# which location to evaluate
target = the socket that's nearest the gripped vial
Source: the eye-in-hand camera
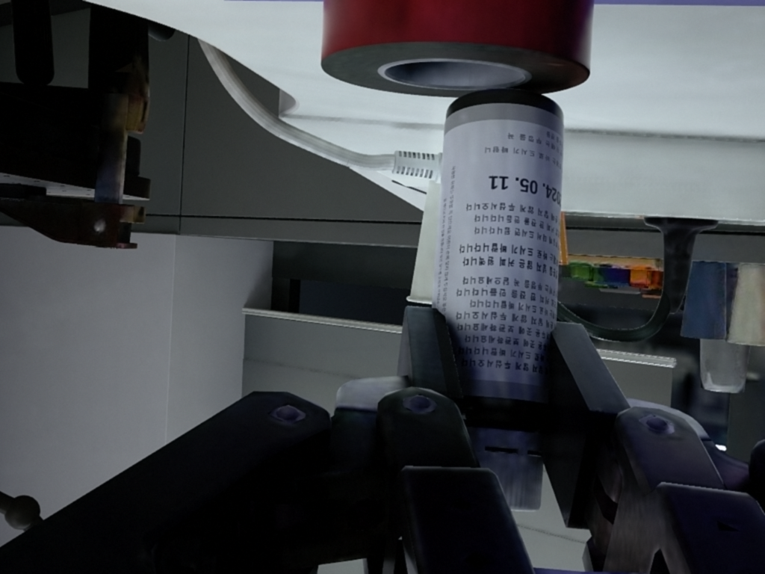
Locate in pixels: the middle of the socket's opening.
[454, 75]
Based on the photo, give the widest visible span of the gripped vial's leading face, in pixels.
117
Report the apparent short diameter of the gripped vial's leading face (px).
47
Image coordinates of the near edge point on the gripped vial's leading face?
[508, 84]
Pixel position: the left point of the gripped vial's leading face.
[446, 107]
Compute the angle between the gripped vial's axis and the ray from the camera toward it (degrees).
66.6
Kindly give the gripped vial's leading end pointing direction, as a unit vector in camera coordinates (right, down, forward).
[0.08, -0.98, 0.20]
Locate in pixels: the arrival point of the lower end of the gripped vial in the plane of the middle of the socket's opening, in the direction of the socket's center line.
[506, 85]
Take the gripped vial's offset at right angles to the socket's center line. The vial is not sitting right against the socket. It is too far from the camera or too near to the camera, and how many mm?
Too far from the camera, by 8 mm.
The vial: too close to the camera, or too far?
Too far
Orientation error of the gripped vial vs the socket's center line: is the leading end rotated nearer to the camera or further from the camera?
Further
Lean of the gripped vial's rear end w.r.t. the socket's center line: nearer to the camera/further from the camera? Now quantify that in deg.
14.5° nearer
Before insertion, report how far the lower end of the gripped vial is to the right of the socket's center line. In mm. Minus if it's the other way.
10
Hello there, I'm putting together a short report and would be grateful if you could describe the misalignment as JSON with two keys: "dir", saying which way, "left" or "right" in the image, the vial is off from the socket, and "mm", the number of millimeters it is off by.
{"dir": "right", "mm": 10}
